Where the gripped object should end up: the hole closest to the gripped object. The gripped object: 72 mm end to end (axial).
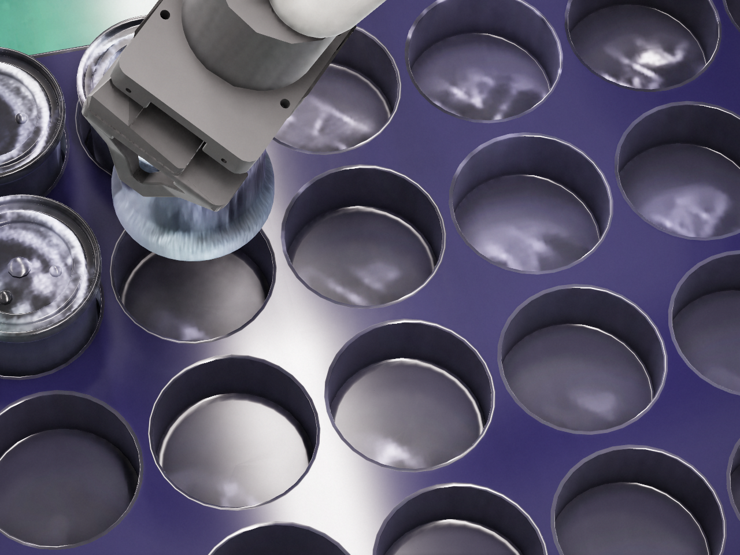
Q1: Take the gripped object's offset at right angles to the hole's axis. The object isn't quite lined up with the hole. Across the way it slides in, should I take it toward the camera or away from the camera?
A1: toward
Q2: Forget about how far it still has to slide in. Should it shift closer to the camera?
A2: Yes
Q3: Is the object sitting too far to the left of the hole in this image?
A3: No
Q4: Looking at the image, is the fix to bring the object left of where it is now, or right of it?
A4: The fix is to bring it left.
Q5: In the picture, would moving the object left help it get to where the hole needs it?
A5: Yes
